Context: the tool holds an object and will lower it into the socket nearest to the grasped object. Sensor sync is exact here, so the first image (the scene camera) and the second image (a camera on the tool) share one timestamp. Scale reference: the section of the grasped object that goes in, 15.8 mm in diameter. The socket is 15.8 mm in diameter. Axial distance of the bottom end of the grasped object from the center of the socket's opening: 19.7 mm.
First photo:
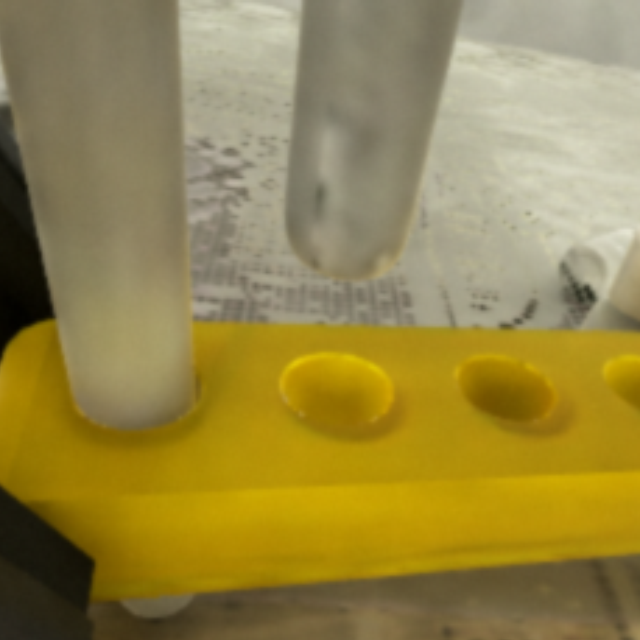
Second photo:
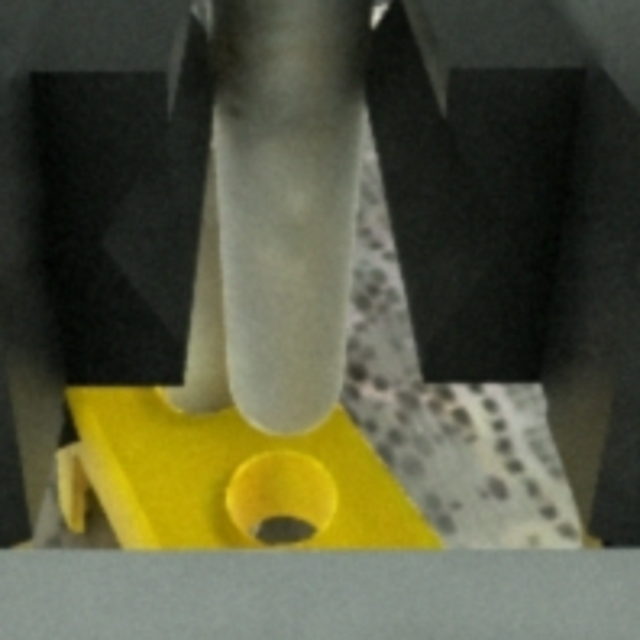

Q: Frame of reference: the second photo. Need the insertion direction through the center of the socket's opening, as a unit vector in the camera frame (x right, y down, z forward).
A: [0.02, 0.76, 0.65]
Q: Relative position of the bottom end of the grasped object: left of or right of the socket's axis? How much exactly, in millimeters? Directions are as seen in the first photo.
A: left, 1.8 mm
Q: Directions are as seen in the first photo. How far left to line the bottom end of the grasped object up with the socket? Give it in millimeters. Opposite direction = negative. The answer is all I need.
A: -1.8
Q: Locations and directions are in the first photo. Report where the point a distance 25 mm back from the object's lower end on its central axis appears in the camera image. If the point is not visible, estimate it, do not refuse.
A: [375, 52]
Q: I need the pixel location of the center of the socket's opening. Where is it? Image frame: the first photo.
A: [337, 386]
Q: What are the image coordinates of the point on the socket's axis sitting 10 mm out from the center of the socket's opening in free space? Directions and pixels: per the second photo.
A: [281, 456]
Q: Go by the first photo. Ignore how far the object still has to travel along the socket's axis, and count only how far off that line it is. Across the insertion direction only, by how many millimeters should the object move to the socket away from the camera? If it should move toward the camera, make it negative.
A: -1.2 mm
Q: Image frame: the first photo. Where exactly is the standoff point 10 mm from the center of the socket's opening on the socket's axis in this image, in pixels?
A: [345, 330]
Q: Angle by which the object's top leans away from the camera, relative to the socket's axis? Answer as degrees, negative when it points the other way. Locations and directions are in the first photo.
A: 0
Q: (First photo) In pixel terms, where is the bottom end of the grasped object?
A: [341, 261]
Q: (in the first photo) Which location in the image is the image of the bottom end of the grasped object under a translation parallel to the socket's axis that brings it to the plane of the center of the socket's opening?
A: [326, 380]
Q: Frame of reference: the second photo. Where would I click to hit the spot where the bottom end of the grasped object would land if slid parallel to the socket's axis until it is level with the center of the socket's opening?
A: [286, 484]
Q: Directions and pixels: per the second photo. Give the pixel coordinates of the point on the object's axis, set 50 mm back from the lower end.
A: [289, 123]
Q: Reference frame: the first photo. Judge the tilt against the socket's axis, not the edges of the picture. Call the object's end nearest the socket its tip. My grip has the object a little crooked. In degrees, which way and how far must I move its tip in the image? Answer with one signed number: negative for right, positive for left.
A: -2°
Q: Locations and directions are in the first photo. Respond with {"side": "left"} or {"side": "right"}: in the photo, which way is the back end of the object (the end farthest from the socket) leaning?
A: {"side": "right"}
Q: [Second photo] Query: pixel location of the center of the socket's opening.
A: [282, 496]
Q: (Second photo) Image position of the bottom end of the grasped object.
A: [285, 403]
